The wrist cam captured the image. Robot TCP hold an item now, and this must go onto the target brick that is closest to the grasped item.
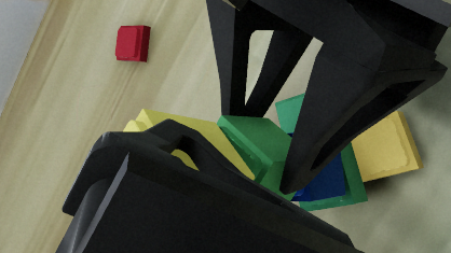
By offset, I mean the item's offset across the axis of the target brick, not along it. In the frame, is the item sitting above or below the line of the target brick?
Below
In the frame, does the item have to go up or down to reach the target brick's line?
It has to go up in the frame.
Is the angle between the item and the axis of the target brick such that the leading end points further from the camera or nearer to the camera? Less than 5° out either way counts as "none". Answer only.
nearer
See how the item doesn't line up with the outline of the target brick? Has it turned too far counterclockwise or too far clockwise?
clockwise
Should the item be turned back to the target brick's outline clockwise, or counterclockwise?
counterclockwise
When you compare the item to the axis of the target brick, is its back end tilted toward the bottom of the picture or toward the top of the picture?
up
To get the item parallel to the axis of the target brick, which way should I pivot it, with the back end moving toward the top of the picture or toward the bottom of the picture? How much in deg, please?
down, 6.8°
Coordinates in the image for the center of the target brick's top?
x=220, y=168
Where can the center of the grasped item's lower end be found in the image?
x=214, y=177
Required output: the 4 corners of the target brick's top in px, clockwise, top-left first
x=215, y=122, x=258, y=163, x=225, y=216, x=186, y=172
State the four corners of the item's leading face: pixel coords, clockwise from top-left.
x=216, y=121, x=256, y=177, x=212, y=236, x=178, y=176
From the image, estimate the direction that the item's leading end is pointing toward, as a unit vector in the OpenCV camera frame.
[0.76, 0.24, 0.60]
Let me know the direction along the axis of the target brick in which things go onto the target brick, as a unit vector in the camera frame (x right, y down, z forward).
[0.68, 0.15, 0.72]
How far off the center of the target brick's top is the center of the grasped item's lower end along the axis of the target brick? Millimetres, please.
3.5 mm
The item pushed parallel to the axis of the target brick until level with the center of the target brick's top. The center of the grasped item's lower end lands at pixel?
x=219, y=176
